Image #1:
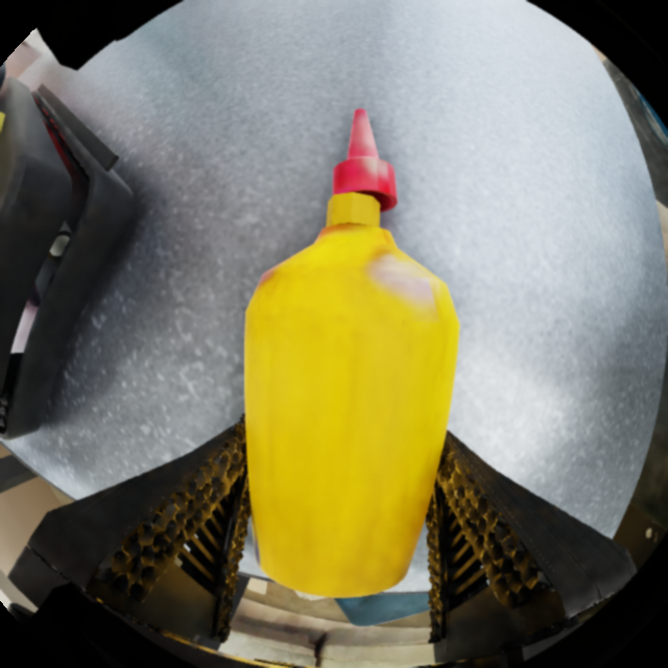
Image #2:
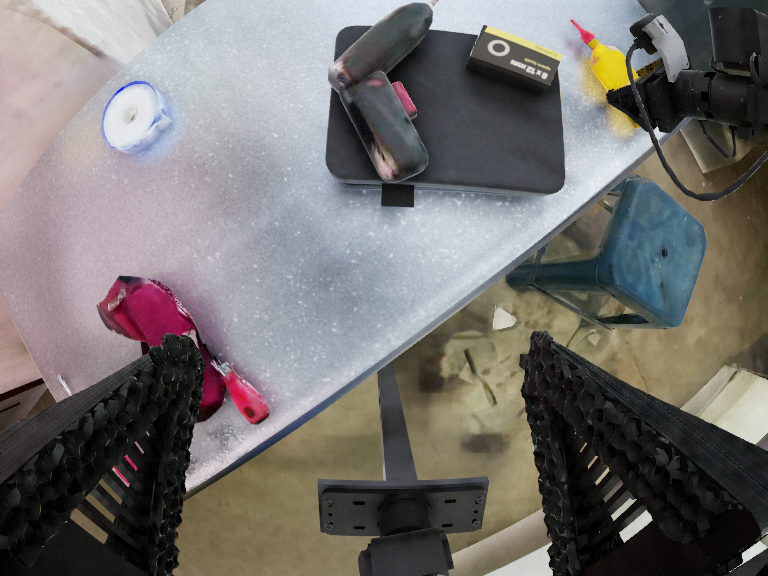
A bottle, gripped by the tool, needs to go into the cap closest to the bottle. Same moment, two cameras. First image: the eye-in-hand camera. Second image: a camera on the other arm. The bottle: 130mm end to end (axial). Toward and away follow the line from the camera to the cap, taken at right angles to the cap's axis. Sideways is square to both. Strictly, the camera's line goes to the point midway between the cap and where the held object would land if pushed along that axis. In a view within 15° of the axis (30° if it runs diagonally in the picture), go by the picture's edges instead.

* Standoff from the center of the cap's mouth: 1.4 mm
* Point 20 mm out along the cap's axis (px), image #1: (365, 265)
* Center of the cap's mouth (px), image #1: (365, 202)
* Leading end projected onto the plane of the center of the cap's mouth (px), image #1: (353, 198)
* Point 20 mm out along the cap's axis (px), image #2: (600, 51)
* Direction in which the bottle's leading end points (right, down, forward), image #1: [0.07, -1.00, -0.05]
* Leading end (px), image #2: (591, 41)
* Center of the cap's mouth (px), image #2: (590, 40)
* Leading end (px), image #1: (353, 202)
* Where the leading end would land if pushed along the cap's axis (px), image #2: (590, 40)
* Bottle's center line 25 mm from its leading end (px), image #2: (602, 55)
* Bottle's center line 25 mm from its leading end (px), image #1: (349, 285)
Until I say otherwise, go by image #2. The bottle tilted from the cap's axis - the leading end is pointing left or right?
Right
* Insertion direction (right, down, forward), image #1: [0.01, -1.00, -0.02]
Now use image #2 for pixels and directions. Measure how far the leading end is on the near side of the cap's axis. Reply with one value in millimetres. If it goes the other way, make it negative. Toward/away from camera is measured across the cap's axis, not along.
4.6
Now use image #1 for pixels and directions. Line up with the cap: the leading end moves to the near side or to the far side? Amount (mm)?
Far side, 3.1 mm
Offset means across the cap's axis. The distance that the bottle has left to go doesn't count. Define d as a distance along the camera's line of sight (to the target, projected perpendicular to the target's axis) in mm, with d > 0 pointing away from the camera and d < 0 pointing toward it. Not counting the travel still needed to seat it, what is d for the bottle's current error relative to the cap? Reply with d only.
-3.1
